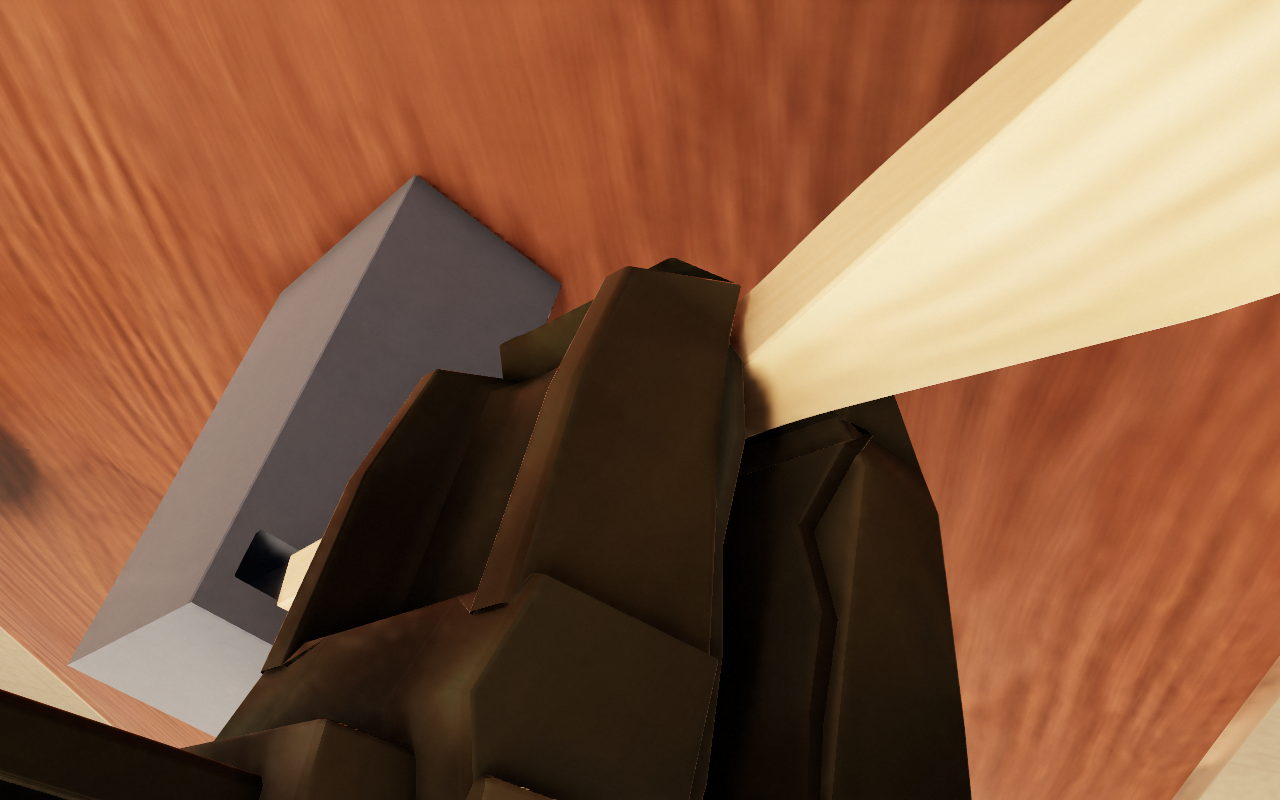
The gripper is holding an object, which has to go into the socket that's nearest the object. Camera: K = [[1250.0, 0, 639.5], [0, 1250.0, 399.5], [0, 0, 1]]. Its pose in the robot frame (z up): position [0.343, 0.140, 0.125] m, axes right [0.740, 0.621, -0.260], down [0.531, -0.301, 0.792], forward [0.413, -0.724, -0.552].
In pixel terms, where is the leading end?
(309, 590)
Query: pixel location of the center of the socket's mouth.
(270, 565)
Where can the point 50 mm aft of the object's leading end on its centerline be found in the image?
(601, 449)
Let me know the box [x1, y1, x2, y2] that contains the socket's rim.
[233, 527, 305, 602]
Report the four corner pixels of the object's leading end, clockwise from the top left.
(289, 554), (342, 574), (328, 626), (274, 607)
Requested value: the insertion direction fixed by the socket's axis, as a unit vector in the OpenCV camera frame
[-0.62, 0.30, 0.72]
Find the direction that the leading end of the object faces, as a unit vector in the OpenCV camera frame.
[-0.64, 0.32, 0.70]
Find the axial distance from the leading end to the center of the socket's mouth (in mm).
26.8 mm
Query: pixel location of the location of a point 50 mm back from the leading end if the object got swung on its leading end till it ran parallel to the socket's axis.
(591, 465)
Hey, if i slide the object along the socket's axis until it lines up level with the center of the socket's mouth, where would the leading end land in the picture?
(213, 633)
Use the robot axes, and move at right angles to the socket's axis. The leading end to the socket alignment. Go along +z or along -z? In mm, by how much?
-z, 10.9 mm
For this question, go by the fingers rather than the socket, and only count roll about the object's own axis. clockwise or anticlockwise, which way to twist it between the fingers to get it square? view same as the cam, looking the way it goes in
clockwise
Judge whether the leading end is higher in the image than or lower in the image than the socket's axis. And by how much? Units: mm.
Lower, 4.6 mm
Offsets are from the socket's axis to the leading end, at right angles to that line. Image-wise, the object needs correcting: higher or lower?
Higher
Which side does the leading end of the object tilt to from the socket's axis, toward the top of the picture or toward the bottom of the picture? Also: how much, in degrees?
Down, 1°
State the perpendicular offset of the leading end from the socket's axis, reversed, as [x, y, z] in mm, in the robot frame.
[2.6, 0.0, -10.9]
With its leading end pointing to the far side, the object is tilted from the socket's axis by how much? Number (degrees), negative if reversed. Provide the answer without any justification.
-2
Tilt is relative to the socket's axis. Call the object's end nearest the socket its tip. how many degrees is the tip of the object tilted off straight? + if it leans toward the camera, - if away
+2°
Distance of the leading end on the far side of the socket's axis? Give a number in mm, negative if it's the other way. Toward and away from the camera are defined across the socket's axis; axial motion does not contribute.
-10.2
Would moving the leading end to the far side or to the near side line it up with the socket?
Far side
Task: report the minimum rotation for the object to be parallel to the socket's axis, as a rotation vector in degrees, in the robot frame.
[2, 0, 0]
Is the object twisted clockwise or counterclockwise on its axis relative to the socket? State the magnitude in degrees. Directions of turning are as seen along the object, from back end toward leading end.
Counterclockwise, 9°
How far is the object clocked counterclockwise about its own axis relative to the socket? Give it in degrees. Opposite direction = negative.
+9
